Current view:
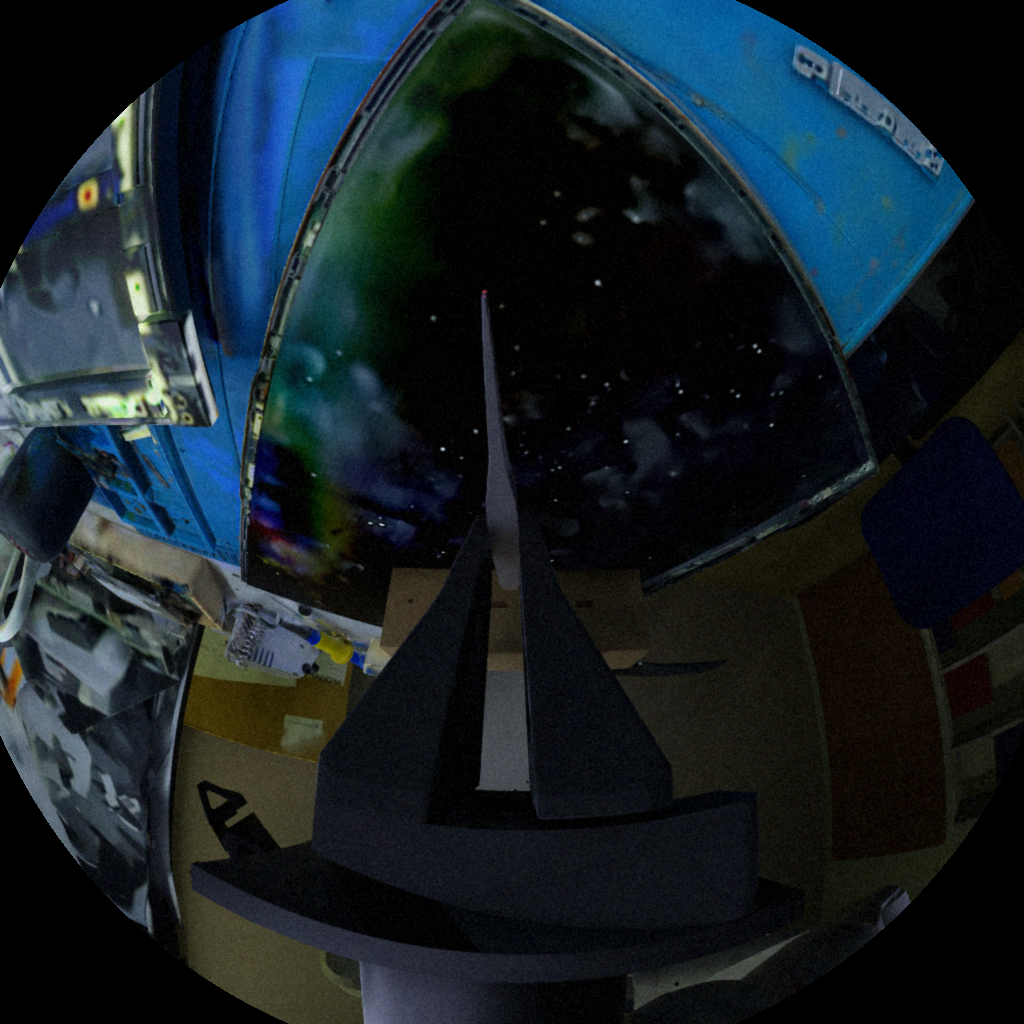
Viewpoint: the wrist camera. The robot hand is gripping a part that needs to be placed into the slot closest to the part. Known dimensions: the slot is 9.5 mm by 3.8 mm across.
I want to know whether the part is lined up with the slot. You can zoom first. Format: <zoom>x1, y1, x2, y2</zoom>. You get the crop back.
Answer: <zoom>460, 520, 570, 630</zoom>
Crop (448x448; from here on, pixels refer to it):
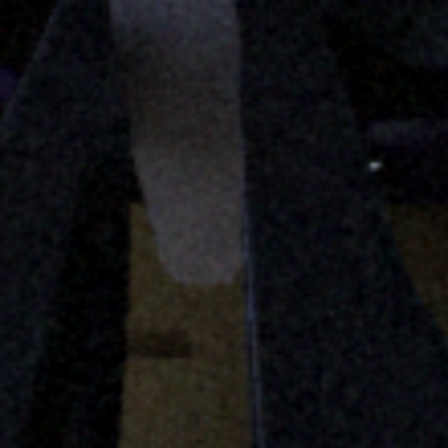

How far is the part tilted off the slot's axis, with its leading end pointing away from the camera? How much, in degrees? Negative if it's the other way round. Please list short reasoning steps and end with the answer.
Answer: If it were straight, the part would be seen about 24° from end-on
It's seen about 19° from end-on
Its back end leans 24 - 19 = 5° towards the camera, so its leading end points away from the camera
Answer: 5

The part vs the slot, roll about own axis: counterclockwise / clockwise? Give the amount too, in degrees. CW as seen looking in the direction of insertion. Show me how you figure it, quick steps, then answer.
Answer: Across its leading end, its midline runs from (172, 272) to (235, 272)
Matched to the slot, that would run from (172, 272) to (235, 272)
So it's rolled about 0°
Answer: 0 degrees

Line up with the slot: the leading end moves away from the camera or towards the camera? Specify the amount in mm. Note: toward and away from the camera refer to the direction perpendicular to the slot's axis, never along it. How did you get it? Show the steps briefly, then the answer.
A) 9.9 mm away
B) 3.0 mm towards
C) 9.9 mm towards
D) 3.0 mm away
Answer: Leading end at (203, 272), slot at (148, 342)
Gap along the axis ≈ 24.6 mm
Pushed straight in, it lands at (208, 361)
Its miss has a component of 24.3 px towards the camera
Scale that way ≈ 8.14 px/mm
Offset = 24.3 / 8.14 = 3.0 mm
Answer: D

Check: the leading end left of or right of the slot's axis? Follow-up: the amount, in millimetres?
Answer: right, 6.5 mm
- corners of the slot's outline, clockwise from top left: (107, 326), (190, 327), (190, 358), (106, 357)
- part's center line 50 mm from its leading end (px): (181, 45)
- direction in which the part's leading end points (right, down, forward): [0.03, 0.49, 0.87]
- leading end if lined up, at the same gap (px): (136, 251)
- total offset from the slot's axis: 7.2 mm
